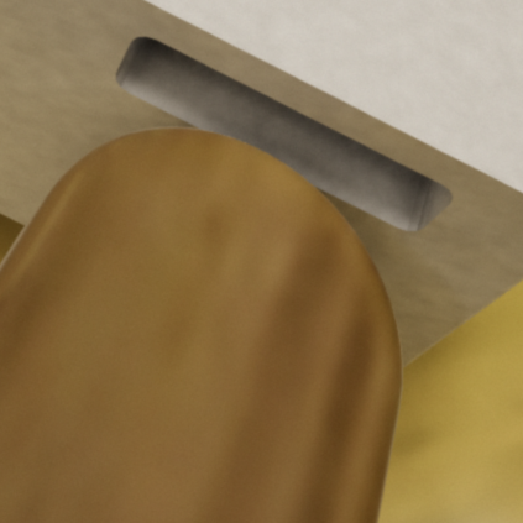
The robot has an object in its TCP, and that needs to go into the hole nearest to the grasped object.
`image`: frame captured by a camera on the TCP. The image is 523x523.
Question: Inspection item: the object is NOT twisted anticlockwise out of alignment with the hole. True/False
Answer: True

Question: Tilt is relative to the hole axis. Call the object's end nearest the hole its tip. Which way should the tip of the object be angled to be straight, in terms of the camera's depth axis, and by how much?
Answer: Toward the camera, 14°

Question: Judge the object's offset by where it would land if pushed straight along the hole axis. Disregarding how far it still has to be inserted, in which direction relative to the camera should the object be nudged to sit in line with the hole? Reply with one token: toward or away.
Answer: toward

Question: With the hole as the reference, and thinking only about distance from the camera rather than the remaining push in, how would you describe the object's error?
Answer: Further from the camera than the target

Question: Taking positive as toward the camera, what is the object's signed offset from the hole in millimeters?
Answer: -2 mm
